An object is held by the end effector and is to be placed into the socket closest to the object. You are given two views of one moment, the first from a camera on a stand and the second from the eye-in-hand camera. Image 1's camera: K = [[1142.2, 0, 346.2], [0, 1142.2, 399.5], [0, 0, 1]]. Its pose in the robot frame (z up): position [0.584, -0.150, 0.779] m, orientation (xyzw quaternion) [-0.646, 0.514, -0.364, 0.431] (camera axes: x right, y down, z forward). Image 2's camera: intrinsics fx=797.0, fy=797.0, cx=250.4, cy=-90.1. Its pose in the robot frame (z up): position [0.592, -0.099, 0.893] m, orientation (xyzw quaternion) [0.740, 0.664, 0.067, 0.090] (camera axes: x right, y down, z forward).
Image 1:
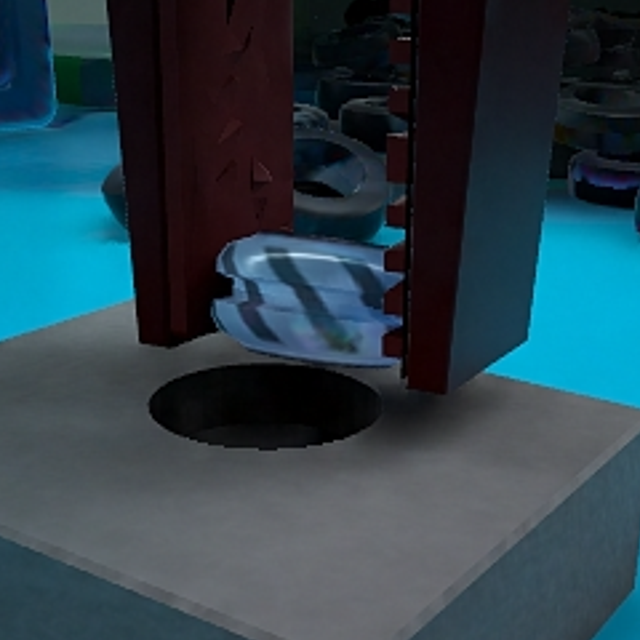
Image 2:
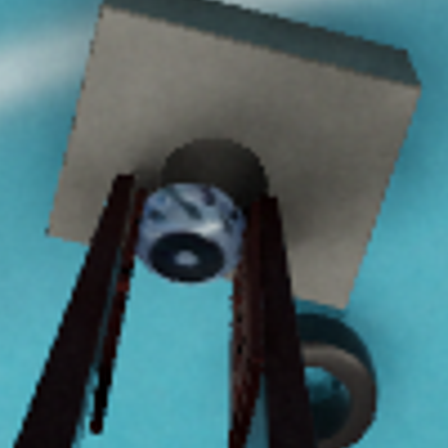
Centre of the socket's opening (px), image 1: (266, 402)
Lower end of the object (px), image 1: (317, 357)
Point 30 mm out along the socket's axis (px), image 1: (266, 100)
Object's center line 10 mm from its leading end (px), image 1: (330, 260)
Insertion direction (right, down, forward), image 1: [-0.03, 0.93, 0.36]
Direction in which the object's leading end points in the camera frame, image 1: [-0.13, 0.99, 0.11]
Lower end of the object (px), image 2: (192, 211)
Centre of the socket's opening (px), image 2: (213, 186)
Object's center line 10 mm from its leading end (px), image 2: (187, 250)
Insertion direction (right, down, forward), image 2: [0.02, -0.22, 0.97]
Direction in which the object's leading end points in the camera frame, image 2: [0.04, -0.48, 0.87]
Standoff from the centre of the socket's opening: 4.3 mm
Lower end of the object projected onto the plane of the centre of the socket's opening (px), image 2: (194, 199)
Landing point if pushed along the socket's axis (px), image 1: (316, 397)
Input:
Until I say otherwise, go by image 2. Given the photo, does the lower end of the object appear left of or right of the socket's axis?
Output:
Left
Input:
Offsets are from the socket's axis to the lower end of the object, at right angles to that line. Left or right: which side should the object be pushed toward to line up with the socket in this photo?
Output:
right
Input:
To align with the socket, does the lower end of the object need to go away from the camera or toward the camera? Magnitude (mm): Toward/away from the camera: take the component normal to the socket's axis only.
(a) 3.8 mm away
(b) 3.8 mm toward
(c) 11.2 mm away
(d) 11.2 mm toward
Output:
b
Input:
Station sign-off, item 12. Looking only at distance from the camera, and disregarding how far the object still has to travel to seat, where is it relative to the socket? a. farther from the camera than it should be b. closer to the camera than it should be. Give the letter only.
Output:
a
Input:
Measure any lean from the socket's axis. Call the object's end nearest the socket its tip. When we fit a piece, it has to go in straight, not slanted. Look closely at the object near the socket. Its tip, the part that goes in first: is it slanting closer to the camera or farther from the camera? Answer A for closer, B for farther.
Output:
A
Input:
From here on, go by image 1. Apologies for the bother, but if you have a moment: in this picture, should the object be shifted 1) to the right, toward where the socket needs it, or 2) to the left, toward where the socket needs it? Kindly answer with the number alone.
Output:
2
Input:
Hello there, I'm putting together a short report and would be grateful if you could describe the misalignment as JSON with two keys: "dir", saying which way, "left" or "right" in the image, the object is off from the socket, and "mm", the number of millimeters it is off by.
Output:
{"dir": "right", "mm": 5.2}
